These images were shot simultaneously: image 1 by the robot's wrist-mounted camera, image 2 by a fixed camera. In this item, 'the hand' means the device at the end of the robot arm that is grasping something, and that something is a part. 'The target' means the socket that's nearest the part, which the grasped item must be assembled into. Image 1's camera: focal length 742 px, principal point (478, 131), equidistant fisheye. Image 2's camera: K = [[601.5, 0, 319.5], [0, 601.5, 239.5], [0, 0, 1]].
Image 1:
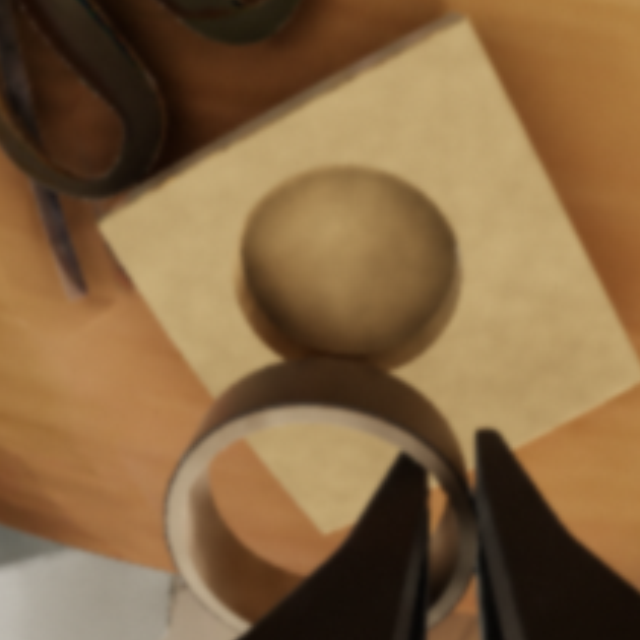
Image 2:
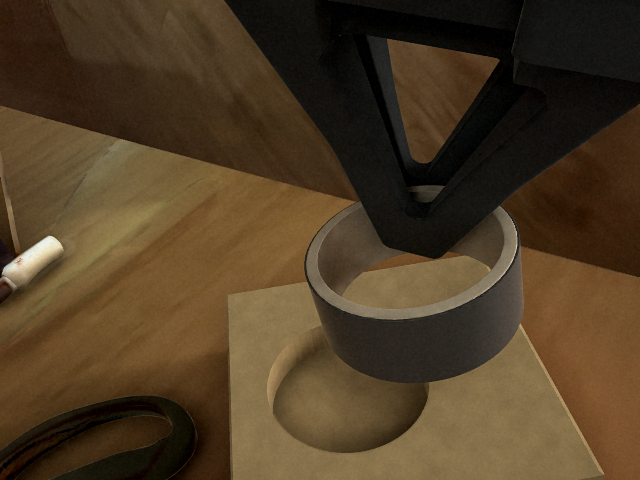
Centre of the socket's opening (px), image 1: (346, 277)
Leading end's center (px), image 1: (327, 484)
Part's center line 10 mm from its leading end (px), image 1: (323, 516)
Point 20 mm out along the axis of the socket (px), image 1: (343, 321)
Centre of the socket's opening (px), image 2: (347, 380)
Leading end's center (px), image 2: (419, 305)
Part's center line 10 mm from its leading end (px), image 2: (412, 272)
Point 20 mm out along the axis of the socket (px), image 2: (342, 331)
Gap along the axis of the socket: 38.0 mm
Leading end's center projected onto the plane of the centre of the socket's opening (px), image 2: (418, 407)
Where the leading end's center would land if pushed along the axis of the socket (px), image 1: (335, 371)
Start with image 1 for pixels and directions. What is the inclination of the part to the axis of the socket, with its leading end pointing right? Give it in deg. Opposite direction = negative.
2
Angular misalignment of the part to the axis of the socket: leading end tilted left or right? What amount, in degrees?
2° right
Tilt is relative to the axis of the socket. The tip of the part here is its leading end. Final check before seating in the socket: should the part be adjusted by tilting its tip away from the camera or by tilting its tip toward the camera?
It should be adjusted by tilting its tip 8° toward the camera.
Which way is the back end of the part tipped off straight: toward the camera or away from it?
The back end is tipped toward the camera.
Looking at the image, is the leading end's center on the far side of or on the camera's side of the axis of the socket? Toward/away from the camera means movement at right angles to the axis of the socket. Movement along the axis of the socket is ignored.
Far side
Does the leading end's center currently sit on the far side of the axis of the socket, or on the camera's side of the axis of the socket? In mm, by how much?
21.1 mm to the far side
